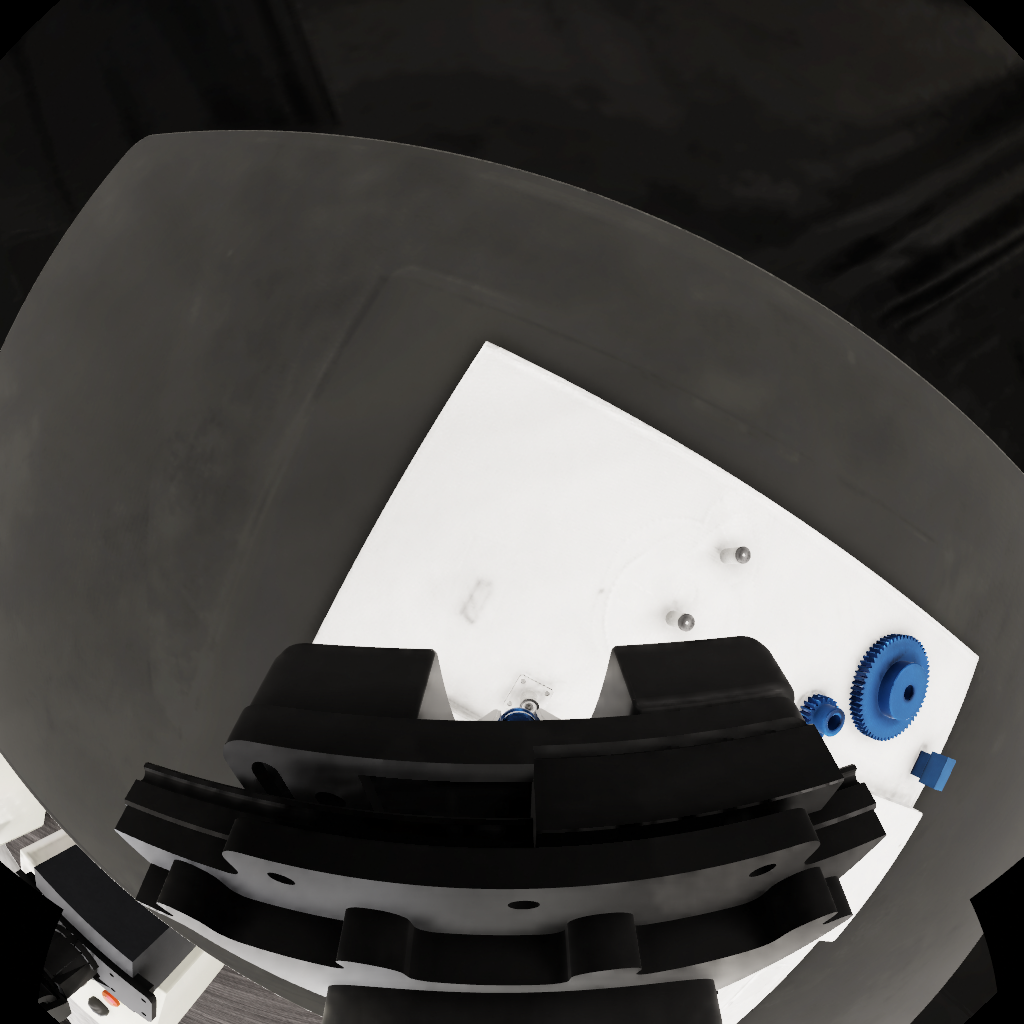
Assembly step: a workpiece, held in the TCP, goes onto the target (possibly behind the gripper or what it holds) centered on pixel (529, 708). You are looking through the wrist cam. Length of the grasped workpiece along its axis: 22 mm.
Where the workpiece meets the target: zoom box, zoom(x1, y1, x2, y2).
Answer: zoom(450, 660, 550, 760)
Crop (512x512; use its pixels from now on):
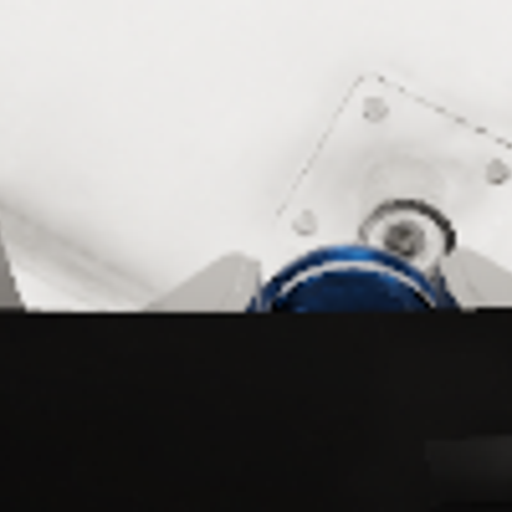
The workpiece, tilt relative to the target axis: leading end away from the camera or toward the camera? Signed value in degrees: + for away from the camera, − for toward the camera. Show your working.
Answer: If it were straight, the workpiece would be seen about 19° from end-on
It's seen about 7° from end-on
Its tail end leans 19 - 7 = 12° toward the camera, so its leading end points away from the camera
Final answer: 12
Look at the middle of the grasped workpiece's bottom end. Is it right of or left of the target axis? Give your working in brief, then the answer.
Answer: Leading end at (349, 339), target at (406, 248)
Gap along the axis ≈ 28.9 mm
Pushed straight on, it lands at (348, 226)
Its miss has a component of 56.2 px left
Scale that way ≈ 12.15 px/mm
Offset = 56.2 / 12.15 = 4.6 mm
Final answer: left
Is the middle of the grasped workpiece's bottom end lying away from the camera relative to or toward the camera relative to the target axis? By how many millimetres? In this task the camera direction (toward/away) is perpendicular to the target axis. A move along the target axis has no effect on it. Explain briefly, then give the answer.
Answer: Leading end at (349, 339), target at (406, 248)
Gap along the axis ≈ 28.9 mm
Pushed straight on, it lands at (348, 226)
Its miss has a component of 25.4 px toward the camera
Scale that way ≈ 11.29 px/mm
Offset = 25.4 / 11.29 = 2.2 mm
Final answer: toward, 2.2 mm
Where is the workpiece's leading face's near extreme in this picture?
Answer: (344, 241)
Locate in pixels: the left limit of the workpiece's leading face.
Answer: (247, 344)
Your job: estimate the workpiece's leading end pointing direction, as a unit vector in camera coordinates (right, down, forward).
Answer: [0.00, 0.33, 0.95]
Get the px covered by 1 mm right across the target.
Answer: 12.1
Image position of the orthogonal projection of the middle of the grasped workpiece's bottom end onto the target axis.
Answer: (416, 365)
